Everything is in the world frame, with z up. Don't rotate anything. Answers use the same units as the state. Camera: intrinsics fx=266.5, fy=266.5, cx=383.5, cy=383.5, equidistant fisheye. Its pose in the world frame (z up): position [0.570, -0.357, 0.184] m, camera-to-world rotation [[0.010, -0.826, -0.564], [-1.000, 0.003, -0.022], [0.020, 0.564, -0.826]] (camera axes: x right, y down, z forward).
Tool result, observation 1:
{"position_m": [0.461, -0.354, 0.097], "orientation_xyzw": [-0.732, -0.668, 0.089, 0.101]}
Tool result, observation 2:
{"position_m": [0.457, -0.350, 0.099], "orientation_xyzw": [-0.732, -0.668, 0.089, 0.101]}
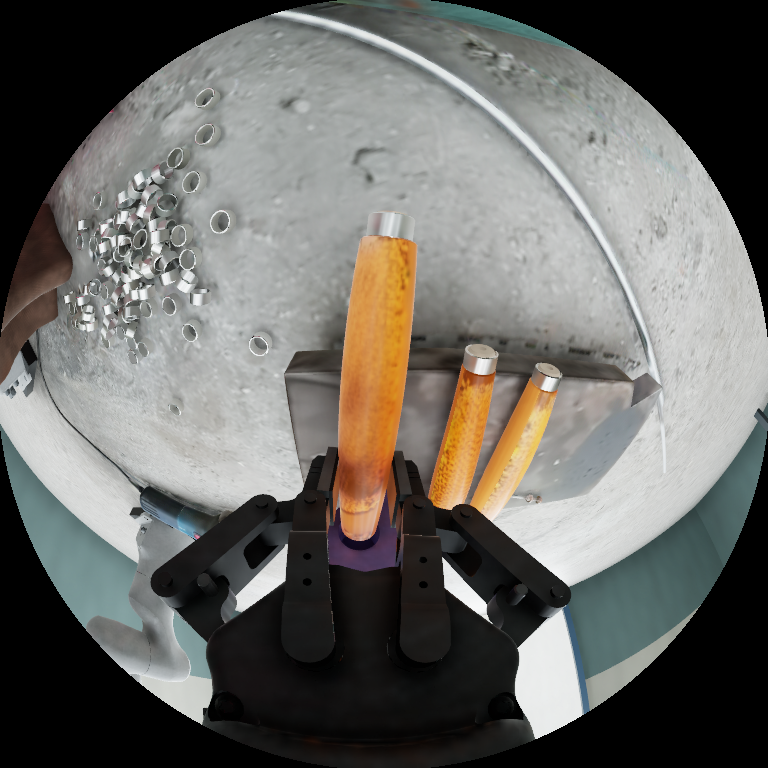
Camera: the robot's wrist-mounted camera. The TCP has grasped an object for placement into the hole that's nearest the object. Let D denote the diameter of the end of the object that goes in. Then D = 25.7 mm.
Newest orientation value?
[-0.732, -0.668, 0.089, 0.101]
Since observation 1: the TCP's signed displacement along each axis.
[-0.004, 0.004, 0.002]
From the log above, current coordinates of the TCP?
[0.457, -0.350, 0.099]
